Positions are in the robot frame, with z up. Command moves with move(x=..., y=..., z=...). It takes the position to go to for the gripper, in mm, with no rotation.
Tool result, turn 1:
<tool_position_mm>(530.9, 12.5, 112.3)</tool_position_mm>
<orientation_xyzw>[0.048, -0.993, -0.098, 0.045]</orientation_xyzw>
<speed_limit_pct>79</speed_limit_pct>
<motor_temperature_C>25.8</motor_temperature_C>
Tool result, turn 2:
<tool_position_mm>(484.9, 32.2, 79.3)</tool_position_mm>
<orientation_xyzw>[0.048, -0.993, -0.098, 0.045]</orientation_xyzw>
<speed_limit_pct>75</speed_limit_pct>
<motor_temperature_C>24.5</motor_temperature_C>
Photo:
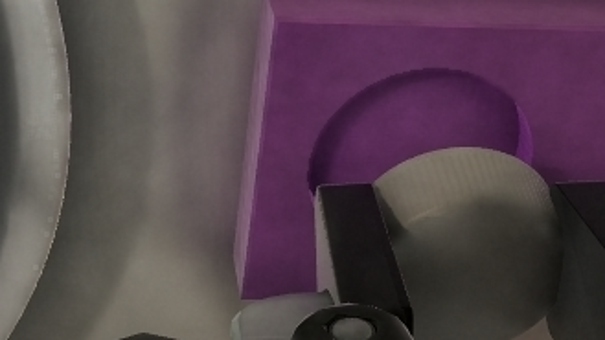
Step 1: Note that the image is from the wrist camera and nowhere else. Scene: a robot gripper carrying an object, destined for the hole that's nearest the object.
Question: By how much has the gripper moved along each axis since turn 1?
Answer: (-46.0, 19.7, -33.0)

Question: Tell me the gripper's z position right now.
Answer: 79.3

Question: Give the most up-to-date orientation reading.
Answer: [0.048, -0.993, -0.098, 0.045]
